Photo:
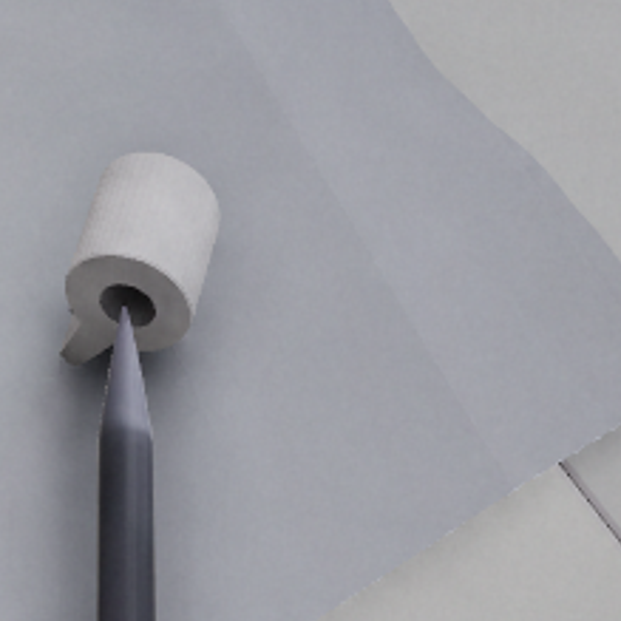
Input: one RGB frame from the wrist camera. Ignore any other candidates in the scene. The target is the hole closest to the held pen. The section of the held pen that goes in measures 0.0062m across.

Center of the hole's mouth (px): (127, 306)
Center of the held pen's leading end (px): (124, 307)
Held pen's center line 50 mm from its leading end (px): (126, 587)
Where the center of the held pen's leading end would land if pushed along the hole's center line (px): (127, 298)
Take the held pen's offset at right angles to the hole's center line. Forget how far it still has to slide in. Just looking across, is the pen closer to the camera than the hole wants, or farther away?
closer
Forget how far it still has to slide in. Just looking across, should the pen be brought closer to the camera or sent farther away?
farther away
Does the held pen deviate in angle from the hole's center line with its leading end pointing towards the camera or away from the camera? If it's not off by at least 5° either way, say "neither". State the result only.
neither
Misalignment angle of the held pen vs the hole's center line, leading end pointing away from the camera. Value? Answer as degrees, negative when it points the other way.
+3.4
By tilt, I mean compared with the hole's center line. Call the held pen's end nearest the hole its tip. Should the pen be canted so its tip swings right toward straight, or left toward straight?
Right
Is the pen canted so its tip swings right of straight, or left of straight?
Left
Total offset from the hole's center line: 2 mm
